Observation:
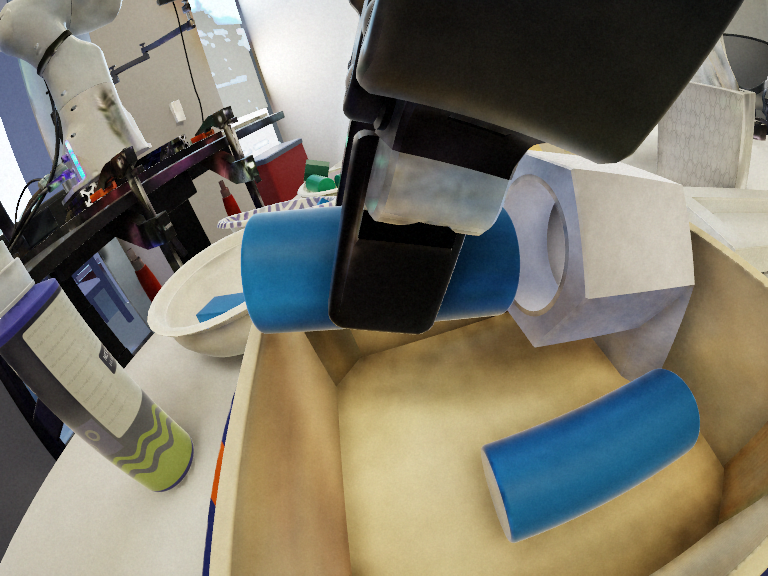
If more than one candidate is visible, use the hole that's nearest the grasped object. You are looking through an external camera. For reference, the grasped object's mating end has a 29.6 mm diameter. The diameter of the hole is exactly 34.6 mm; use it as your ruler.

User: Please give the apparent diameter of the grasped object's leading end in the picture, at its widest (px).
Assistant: 114
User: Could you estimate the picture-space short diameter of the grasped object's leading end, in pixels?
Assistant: 46
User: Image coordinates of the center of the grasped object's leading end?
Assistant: (495, 258)
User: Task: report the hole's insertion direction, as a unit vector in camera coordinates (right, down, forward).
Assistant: [0.99, -0.07, 0.10]
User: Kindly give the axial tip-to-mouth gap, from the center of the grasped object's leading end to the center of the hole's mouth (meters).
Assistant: 0.0087
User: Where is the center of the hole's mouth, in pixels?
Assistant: (527, 245)
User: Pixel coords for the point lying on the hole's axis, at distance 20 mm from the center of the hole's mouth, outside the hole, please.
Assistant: (456, 248)
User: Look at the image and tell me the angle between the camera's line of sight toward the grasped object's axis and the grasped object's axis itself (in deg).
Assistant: 66
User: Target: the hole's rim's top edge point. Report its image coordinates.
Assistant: (521, 180)
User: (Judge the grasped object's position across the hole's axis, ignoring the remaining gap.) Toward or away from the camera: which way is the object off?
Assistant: Away from the camera
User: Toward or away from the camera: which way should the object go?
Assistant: Toward the camera
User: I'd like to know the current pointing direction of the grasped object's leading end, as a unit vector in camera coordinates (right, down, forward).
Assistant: [0.99, -0.07, 0.08]
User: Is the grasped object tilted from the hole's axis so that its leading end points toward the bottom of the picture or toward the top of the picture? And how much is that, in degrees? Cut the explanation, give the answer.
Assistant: 0 degrees
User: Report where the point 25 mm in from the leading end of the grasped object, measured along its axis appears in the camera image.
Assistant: (401, 263)
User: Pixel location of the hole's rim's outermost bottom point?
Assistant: (529, 310)
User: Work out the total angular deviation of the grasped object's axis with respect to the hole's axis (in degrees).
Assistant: 1
